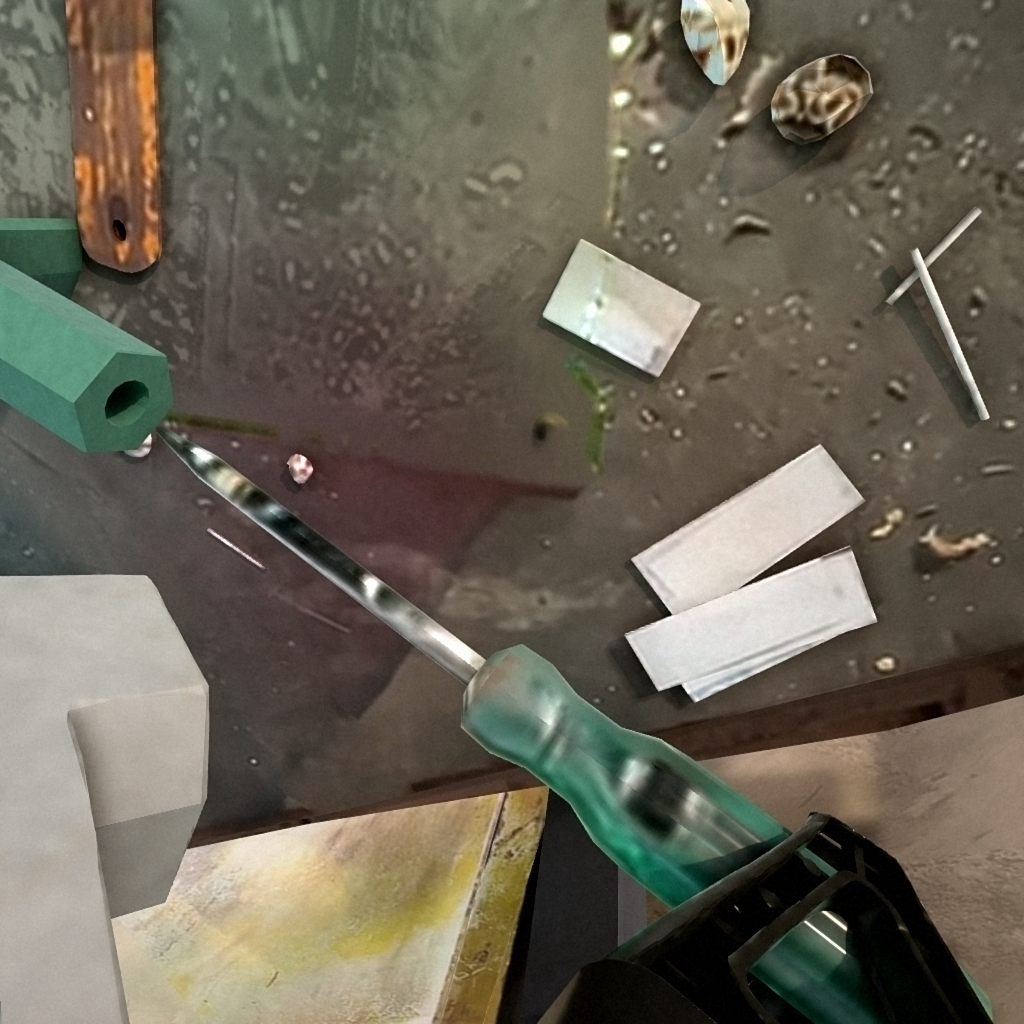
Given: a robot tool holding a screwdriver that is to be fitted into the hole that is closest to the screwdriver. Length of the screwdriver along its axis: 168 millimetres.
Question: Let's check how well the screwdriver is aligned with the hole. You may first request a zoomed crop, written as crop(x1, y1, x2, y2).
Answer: crop(60, 340, 270, 550)
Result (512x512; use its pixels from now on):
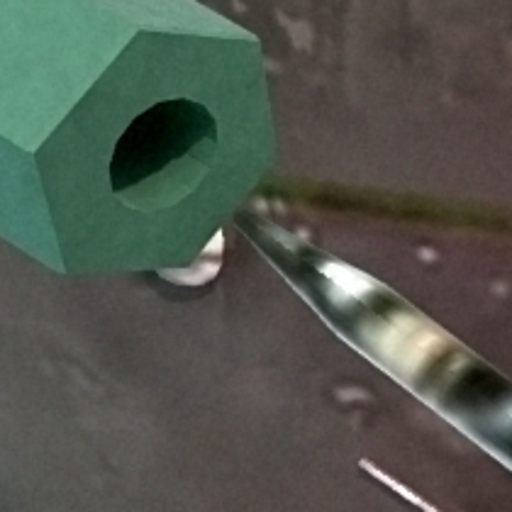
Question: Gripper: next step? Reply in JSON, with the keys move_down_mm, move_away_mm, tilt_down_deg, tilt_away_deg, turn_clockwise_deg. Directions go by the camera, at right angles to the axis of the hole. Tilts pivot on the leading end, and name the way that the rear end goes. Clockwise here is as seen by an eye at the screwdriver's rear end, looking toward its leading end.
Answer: {"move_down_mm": -1.0, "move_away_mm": -9.6, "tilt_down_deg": -5, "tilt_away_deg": 1, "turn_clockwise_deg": 0}
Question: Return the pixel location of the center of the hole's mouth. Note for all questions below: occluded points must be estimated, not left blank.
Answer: (165, 155)
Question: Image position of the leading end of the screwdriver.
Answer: (241, 217)
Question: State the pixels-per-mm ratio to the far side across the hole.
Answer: 9.7
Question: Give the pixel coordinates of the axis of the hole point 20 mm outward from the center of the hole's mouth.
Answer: (362, 275)
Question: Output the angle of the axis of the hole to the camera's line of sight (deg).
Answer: 49°
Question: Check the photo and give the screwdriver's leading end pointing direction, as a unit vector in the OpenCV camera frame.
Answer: [-0.80, -0.55, 0.26]
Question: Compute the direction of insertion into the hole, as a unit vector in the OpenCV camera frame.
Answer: [-0.85, -0.47, 0.24]
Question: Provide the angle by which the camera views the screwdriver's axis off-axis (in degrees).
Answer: 51°
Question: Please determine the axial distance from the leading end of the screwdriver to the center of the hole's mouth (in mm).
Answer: 1.1 mm
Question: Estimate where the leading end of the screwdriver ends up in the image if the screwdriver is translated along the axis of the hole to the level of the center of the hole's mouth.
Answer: (231, 211)
